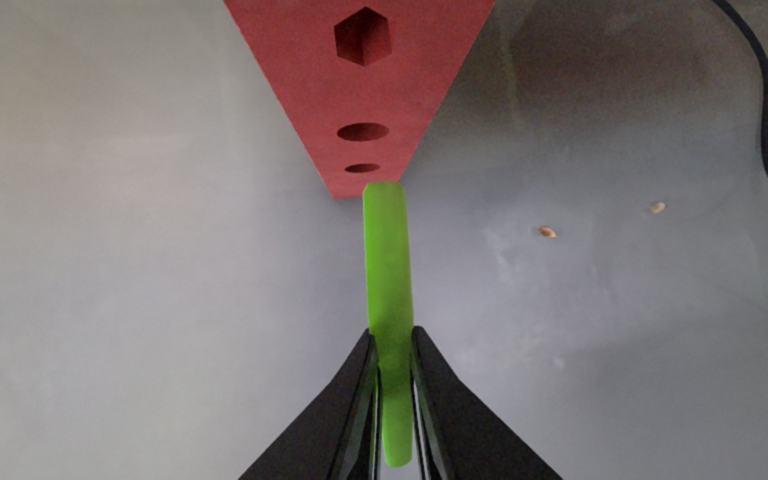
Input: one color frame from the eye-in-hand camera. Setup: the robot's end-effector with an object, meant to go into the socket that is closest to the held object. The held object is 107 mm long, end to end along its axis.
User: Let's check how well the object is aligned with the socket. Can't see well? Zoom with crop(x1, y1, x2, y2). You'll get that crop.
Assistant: crop(230, 40, 550, 360)
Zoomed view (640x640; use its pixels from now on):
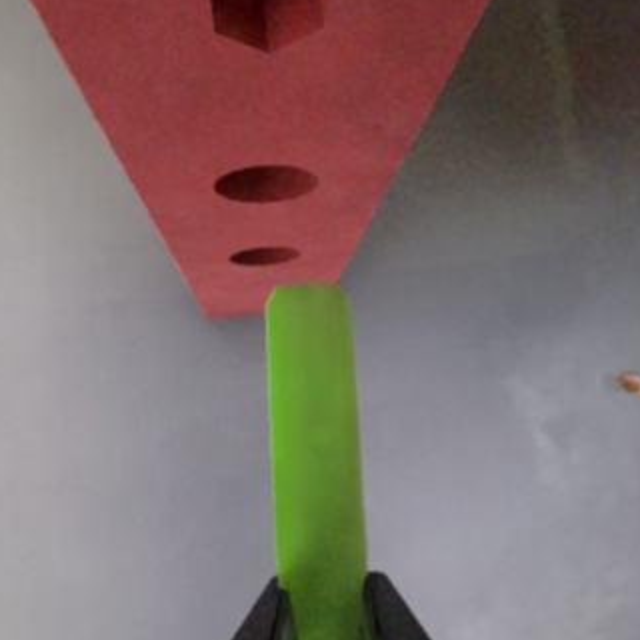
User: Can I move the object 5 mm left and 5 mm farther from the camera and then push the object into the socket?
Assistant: No. Swing the object's tail end 5 degrees right and 5 degrees closer to the camera, pivoting on its leading end. Then make that move, and guide it straight in.
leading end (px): [307, 286]
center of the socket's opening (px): [267, 185]
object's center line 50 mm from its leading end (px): [322, 553]
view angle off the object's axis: 80 degrees
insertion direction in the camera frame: [-0.14, -0.99, 0.03]
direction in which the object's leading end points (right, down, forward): [-0.06, -1.00, -0.06]
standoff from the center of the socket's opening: 22 mm
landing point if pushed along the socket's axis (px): [291, 168]
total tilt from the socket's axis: 7 degrees
